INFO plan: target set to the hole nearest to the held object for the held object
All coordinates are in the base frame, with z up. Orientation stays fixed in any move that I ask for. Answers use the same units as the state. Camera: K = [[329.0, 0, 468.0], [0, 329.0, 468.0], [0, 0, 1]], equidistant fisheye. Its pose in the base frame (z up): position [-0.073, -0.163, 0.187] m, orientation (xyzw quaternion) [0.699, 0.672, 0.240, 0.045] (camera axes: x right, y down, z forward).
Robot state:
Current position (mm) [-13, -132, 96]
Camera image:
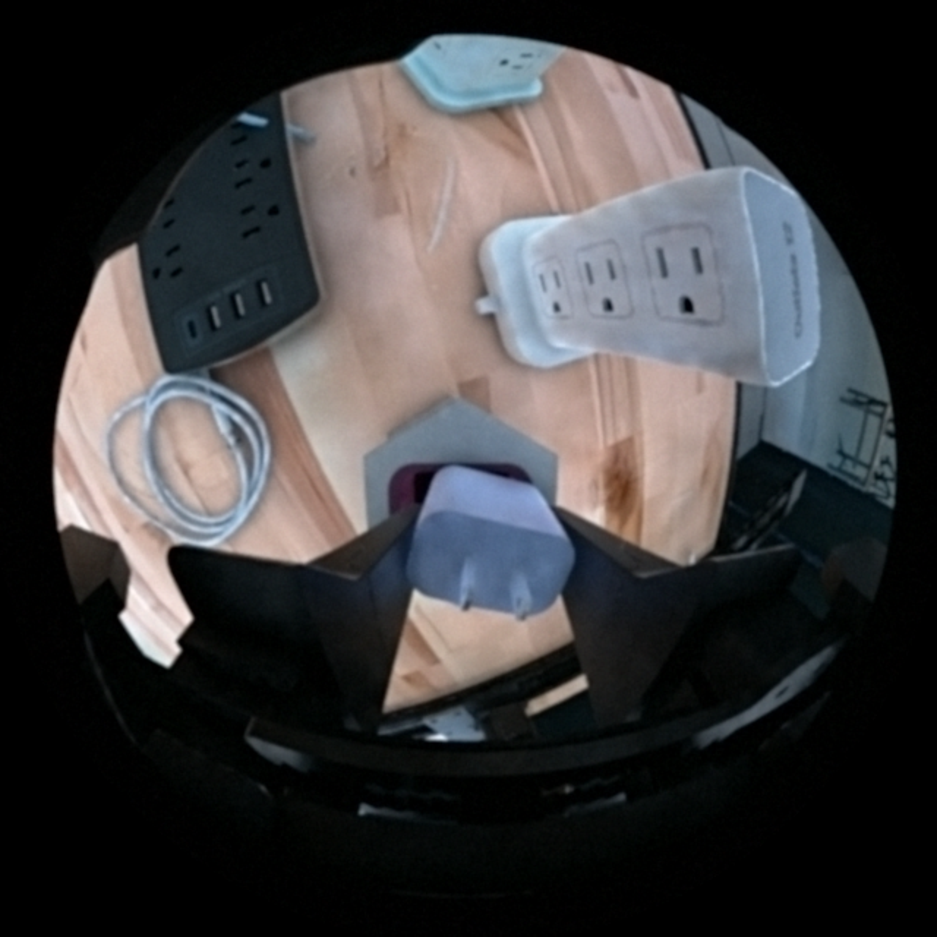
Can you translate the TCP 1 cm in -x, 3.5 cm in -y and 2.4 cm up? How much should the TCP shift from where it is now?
[-10, -35, 24]
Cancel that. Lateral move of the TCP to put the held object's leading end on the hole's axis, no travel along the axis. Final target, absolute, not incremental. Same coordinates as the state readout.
[-11, -141, 94]
